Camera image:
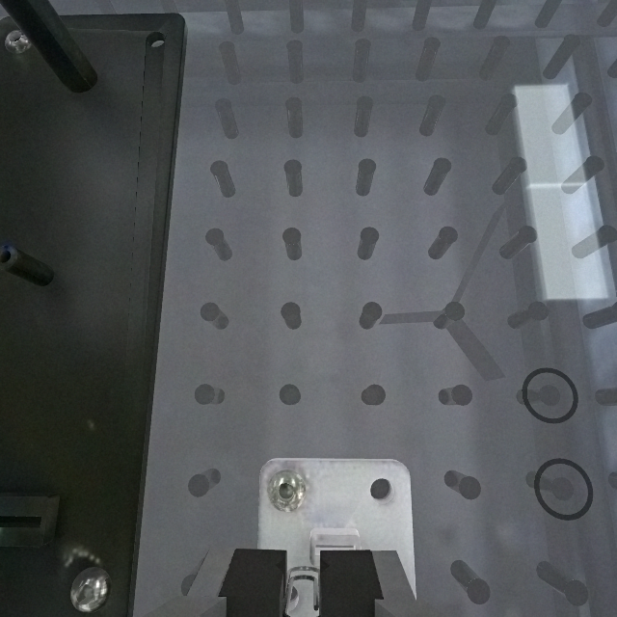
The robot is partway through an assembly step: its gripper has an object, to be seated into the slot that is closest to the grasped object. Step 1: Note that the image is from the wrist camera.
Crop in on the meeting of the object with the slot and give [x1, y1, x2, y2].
[210, 447, 380, 617]
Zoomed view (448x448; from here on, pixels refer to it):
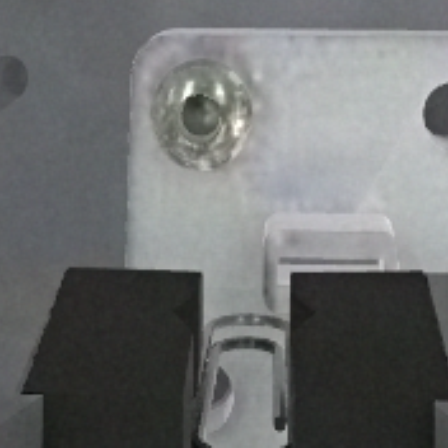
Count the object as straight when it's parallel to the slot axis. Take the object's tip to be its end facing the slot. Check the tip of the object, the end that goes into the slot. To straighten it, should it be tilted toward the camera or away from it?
Toward the camera
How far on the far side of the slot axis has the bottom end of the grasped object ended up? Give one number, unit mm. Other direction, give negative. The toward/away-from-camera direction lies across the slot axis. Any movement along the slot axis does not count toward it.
+2.5
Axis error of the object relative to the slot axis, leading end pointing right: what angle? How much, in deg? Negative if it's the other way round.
-1
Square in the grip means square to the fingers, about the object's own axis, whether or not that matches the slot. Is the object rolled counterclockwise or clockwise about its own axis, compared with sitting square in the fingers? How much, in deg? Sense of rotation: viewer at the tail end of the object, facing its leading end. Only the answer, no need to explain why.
0°
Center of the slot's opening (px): [330, 272]
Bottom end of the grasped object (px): [249, 318]
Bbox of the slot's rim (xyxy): [278, 258, 384, 287]
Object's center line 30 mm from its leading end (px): [239, 436]
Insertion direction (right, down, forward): [0.03, 0.24, 0.97]
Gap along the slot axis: 4.0 mm
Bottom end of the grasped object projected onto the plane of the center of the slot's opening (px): [251, 302]
